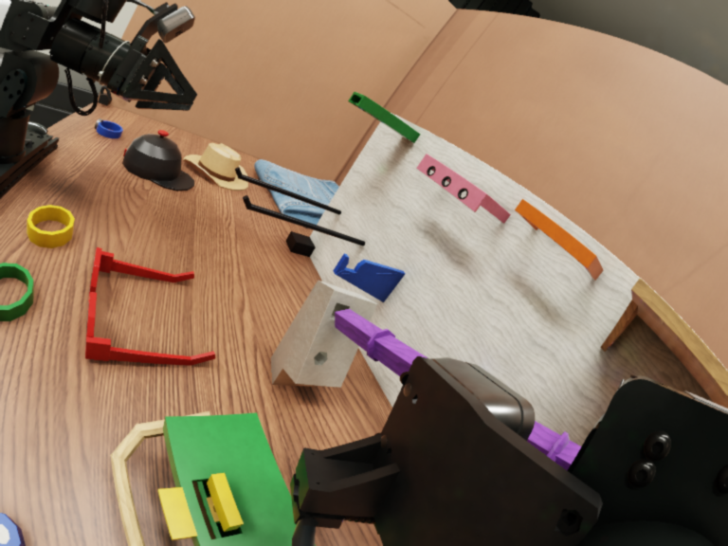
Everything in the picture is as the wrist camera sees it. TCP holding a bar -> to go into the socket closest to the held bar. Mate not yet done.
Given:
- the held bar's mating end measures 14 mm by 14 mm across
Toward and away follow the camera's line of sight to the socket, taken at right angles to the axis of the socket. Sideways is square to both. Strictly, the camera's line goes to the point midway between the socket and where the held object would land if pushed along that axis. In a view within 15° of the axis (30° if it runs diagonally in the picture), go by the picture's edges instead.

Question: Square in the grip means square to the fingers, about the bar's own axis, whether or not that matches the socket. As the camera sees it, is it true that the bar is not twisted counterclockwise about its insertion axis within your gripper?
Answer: No

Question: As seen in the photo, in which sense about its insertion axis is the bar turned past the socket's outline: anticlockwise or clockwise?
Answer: anticlockwise

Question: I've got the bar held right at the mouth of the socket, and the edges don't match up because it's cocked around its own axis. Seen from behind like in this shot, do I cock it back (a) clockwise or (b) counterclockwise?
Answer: a

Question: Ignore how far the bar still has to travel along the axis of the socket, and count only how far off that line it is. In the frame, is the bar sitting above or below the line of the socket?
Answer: Below

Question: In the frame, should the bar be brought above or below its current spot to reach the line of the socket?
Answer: Above

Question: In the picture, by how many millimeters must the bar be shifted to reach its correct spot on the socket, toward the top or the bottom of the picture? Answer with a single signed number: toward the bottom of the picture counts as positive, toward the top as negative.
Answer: -3 mm

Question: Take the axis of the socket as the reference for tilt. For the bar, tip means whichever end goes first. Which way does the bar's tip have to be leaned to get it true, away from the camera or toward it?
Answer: Toward

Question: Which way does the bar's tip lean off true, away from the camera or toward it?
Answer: Away

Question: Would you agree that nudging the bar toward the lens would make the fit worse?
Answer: Yes

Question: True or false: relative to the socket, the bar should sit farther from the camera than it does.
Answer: True
